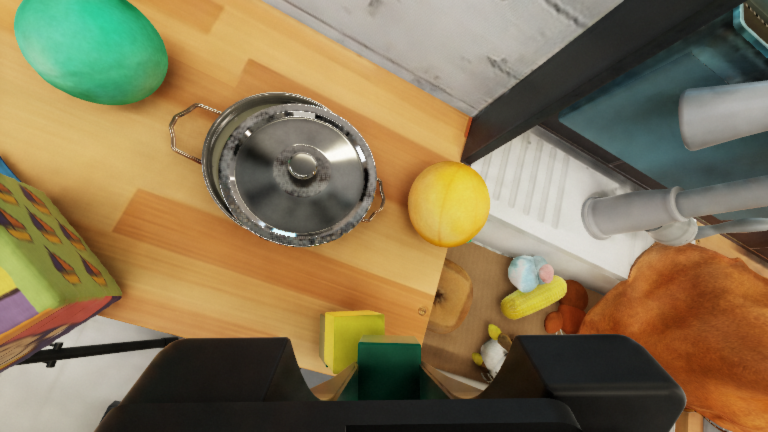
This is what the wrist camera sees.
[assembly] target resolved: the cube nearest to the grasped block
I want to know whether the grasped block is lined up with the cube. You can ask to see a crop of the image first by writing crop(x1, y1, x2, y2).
crop(300, 280, 450, 430)
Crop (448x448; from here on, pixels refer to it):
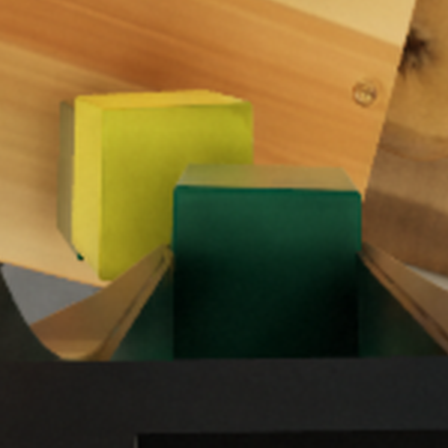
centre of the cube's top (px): (179, 188)
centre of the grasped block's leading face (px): (263, 249)
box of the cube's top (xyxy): [98, 101, 255, 283]
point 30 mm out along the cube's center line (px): (232, 225)
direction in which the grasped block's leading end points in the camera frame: [0.00, 0.24, 0.97]
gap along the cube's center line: 8.8 mm
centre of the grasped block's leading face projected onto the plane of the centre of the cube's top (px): (247, 238)
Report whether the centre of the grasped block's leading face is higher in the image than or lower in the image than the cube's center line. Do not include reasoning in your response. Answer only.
lower
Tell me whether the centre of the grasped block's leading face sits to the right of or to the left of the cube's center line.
right
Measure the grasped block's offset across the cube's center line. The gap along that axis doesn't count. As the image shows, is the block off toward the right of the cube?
Yes
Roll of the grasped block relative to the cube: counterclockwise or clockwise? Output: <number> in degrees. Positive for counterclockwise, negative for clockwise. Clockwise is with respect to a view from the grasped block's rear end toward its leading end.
-2
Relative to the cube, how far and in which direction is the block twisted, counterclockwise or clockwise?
It's twisted 2° clockwise.
